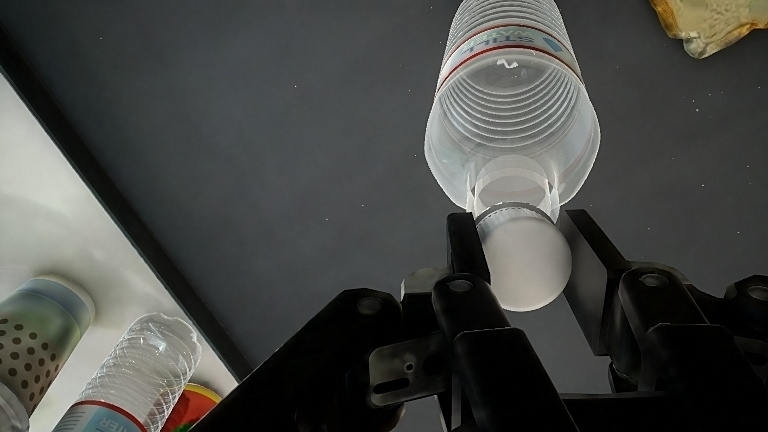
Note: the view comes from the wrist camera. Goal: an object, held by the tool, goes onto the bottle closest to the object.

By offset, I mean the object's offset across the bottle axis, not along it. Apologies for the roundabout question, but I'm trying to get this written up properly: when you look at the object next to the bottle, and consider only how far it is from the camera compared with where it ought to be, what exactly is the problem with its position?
It's too far from the camera
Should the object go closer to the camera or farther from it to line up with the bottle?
Closer
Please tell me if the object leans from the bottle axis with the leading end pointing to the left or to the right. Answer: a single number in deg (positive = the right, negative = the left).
-10
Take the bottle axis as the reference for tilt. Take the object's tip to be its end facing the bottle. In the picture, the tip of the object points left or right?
left
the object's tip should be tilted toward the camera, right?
yes
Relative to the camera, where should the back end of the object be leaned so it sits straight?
Away from the camera
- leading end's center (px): [511, 248]
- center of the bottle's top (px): [512, 208]
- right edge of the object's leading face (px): [560, 245]
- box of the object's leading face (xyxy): [462, 200, 560, 295]
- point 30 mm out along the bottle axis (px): [514, 269]
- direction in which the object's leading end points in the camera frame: [0.01, -0.21, 0.98]
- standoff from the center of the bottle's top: 13.7 mm
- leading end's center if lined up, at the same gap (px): [513, 233]
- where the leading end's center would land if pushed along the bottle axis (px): [510, 222]
